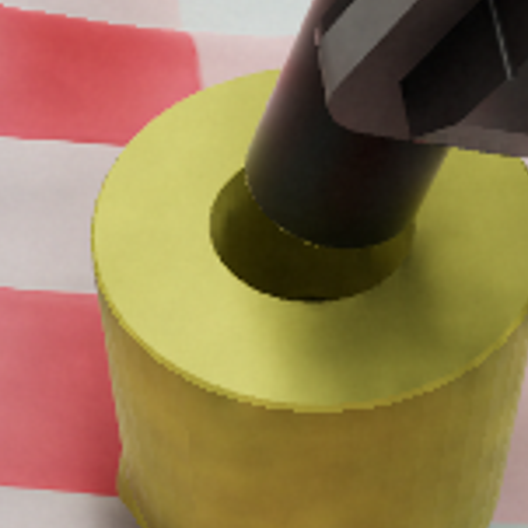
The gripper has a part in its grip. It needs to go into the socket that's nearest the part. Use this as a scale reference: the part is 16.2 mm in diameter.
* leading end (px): (332, 177)
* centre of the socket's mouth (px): (309, 222)
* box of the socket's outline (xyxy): [208, 148, 414, 302]
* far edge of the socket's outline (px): (311, 147)
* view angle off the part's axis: 37°
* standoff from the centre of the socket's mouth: 7.1 mm
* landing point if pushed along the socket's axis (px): (331, 224)
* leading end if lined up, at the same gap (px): (310, 176)

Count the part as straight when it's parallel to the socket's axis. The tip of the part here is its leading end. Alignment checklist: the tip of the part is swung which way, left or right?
left

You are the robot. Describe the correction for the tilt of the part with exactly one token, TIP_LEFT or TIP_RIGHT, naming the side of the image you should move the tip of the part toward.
TIP_RIGHT

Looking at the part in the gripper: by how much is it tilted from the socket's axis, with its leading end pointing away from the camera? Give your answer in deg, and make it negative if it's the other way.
4
